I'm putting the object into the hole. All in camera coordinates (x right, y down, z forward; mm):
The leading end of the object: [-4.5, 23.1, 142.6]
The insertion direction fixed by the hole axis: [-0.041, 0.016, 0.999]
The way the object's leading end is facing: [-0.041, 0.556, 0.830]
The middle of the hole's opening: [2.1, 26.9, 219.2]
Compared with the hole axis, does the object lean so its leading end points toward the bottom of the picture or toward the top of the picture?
down
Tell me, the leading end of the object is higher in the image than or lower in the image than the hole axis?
higher
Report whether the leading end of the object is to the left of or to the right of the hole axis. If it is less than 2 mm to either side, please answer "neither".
left
